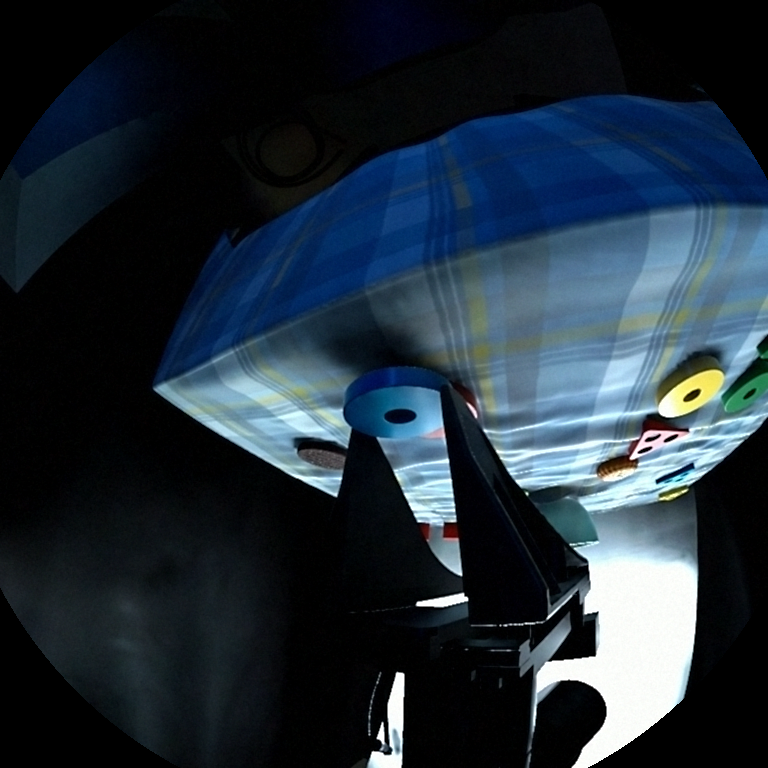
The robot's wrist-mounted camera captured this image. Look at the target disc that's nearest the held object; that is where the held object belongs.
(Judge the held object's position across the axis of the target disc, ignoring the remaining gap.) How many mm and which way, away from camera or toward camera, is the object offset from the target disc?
22.2 mm toward the camera.

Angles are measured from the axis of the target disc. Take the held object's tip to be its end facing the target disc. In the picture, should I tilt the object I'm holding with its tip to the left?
No

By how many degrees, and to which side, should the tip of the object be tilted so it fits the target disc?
8° to the right

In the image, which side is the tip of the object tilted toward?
Left

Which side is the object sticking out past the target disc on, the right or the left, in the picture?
left

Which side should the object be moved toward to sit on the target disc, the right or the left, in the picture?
right
